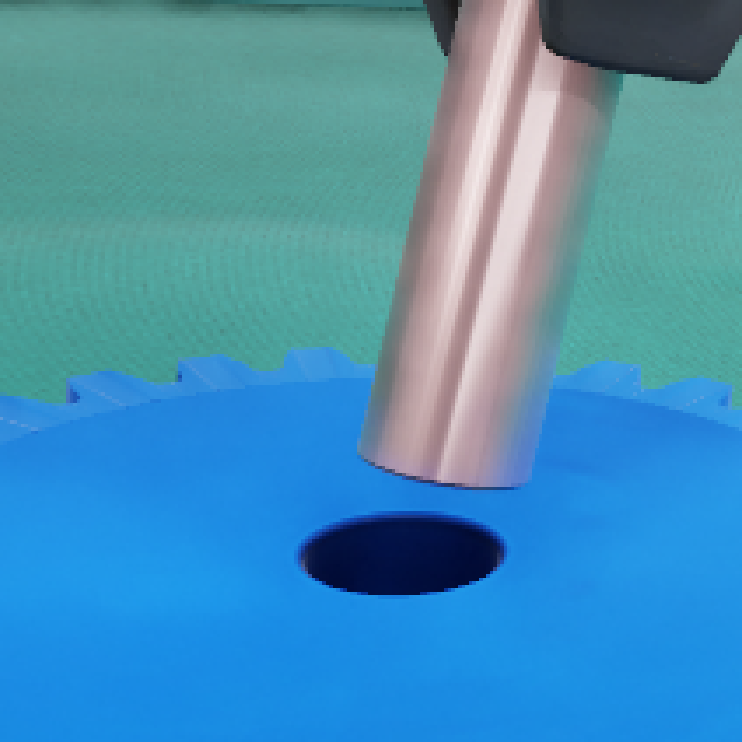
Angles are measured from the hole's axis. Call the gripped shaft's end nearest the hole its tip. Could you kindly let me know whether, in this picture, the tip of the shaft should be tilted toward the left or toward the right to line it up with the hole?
The tip should be tilted toward the right.
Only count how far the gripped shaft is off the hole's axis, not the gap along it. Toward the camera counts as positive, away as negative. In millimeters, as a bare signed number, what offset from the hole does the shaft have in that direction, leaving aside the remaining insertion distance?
7
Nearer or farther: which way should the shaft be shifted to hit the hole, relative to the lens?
Farther
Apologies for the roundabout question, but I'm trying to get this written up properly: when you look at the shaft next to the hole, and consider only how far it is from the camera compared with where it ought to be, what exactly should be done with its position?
Move it farther from the camera
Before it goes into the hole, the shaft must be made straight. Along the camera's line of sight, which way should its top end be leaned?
Toward the camera
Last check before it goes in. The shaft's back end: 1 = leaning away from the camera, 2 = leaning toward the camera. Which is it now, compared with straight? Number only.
1
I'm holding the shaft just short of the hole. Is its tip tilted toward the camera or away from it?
Toward the camera.
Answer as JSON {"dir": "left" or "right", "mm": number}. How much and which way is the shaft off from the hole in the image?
{"dir": "right", "mm": 2}
